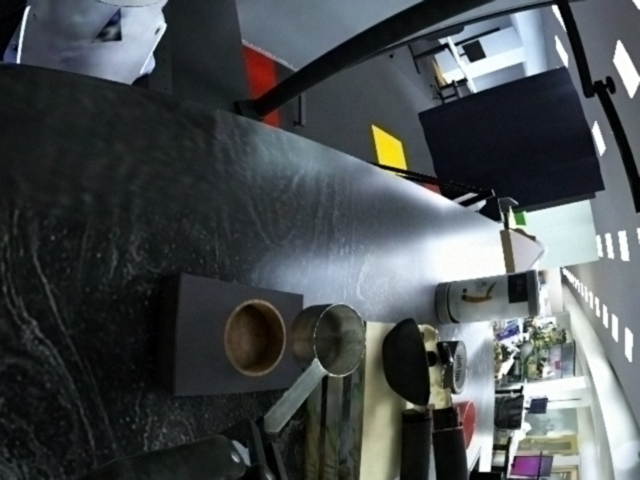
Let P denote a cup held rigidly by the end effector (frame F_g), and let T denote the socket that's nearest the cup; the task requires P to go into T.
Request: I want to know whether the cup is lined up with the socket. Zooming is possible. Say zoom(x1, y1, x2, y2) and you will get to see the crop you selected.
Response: zoom(170, 210, 380, 420)
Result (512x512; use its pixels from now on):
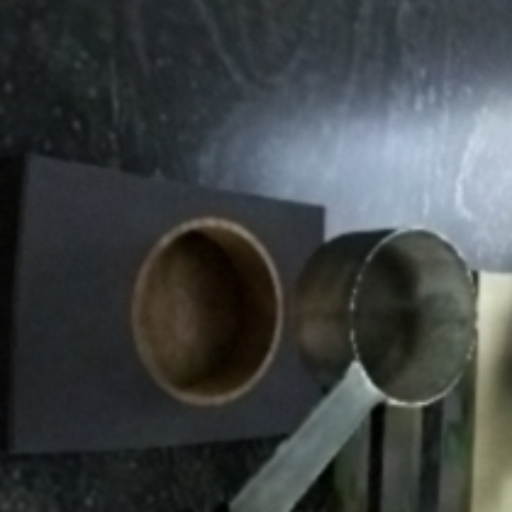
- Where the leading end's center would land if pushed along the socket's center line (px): x=273, y=309

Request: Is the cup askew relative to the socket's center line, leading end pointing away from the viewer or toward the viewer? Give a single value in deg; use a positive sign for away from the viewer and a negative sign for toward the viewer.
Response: 7

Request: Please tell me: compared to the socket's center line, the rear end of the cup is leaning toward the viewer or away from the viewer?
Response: Toward

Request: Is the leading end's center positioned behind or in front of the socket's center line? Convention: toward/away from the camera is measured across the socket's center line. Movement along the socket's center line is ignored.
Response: Behind

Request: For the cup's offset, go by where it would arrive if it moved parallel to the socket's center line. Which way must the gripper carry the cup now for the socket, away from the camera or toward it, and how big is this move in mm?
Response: Toward the camera, 21.2 mm.
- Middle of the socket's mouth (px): x=213, y=312
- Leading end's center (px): x=351, y=314
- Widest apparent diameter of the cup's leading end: 157 px
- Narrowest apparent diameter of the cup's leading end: 121 px
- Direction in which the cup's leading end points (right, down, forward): [-0.67, 0.21, 0.72]
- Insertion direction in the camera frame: [-0.75, 0.17, 0.64]
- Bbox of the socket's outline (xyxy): [139, 226, 277, 397]
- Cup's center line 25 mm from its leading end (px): x=422, y=317

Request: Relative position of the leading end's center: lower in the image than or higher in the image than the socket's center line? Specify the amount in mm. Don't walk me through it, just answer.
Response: Higher, 2.1 mm

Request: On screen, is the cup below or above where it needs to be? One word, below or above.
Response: above
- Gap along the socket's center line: 29.7 mm
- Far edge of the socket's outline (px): x=277, y=317
